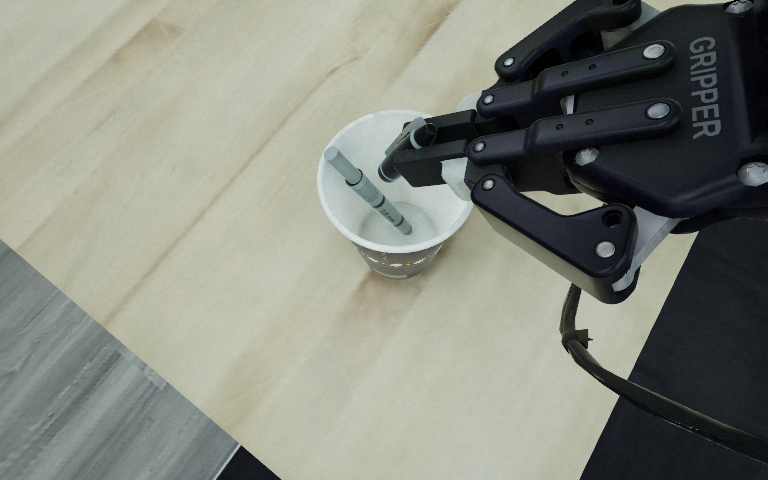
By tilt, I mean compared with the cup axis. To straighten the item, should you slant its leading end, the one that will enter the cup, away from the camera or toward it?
toward
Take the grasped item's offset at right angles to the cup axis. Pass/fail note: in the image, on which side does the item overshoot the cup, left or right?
Left
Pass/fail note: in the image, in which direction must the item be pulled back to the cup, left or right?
Right
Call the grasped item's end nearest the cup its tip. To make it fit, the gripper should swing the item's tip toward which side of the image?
Right
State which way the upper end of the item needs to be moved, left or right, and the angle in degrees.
Left, 23 degrees
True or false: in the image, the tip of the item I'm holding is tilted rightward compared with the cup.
False
